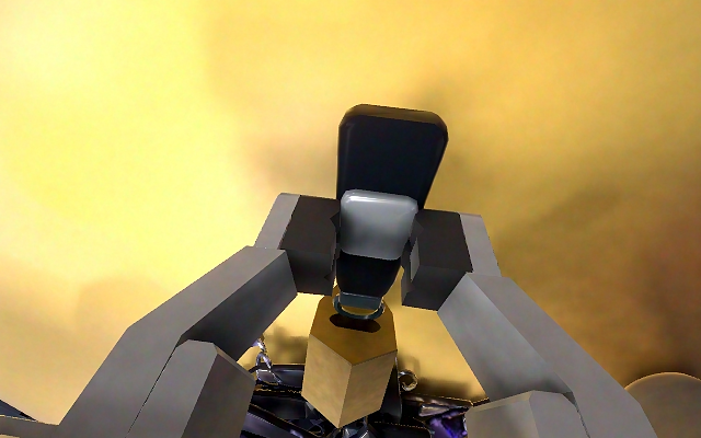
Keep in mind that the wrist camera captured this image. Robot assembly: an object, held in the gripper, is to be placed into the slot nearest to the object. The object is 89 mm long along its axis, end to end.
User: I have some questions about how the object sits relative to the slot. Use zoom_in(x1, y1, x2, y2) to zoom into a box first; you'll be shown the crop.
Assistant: zoom_in(240, 140, 480, 380)
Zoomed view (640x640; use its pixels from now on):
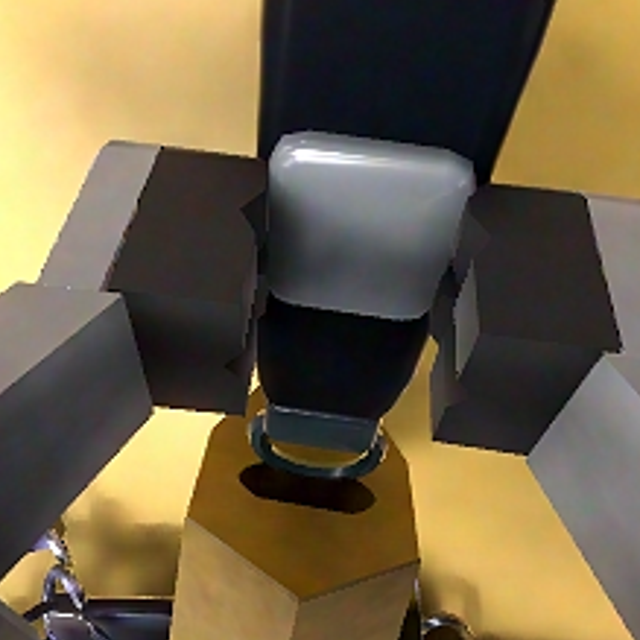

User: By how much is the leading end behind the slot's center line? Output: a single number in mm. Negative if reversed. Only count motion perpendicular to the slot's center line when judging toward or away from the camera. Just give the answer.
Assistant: +0.1

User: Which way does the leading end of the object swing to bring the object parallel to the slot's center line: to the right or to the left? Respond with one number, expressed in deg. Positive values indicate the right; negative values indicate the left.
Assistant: 0

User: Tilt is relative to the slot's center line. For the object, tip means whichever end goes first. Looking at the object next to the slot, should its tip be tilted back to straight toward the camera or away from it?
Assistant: Its tip should be tilted back toward the camera.

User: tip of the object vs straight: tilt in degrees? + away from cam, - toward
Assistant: +26°

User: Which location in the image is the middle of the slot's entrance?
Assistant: (307, 487)

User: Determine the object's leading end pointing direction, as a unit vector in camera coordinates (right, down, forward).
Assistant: [-0.06, 0.68, 0.73]

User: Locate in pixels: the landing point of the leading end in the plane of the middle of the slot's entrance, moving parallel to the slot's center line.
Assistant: (307, 486)

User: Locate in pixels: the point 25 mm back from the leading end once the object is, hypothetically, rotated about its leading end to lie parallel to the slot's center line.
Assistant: (337, 343)

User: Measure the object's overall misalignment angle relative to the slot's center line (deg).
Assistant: 26
